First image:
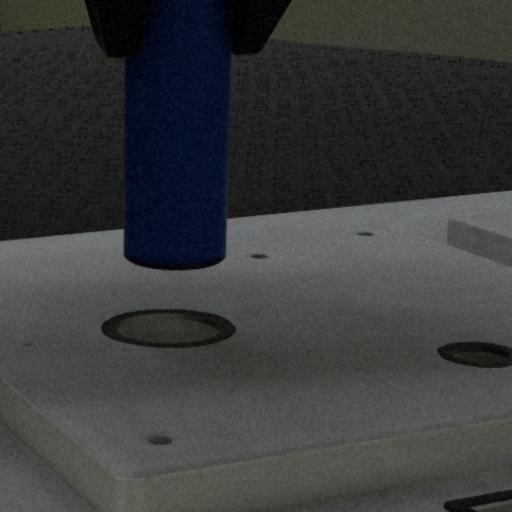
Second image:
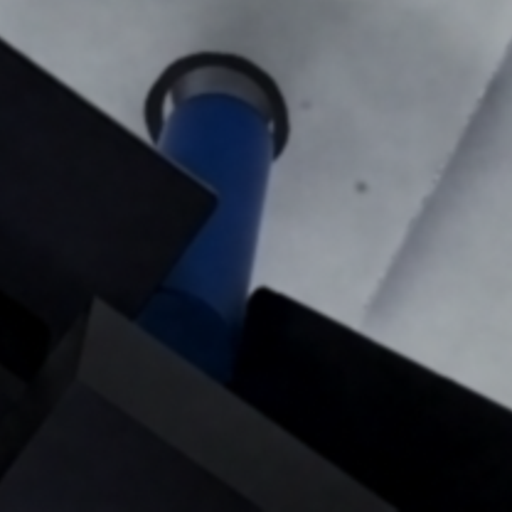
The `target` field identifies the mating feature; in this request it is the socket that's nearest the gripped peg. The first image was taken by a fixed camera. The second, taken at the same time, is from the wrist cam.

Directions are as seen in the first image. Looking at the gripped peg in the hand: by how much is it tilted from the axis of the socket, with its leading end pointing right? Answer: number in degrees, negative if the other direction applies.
0
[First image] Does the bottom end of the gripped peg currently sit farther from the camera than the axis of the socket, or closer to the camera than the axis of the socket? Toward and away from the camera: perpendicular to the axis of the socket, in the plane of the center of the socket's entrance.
closer
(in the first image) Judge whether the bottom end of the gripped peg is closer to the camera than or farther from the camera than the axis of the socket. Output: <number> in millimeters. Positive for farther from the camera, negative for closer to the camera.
-3.0
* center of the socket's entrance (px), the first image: [168, 327]
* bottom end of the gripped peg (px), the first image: [174, 257]
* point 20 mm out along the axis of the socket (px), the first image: [169, 208]
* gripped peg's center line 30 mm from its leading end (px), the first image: [177, 68]
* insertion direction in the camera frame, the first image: [0.01, 0.96, 0.29]
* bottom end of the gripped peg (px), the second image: [217, 143]
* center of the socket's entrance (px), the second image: [217, 117]
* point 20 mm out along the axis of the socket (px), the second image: [198, 184]
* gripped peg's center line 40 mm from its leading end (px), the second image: [176, 305]
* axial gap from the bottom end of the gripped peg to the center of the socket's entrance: 12.6 mm
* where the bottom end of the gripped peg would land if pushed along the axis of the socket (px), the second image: [228, 102]
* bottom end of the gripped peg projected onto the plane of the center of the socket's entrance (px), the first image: [173, 333]
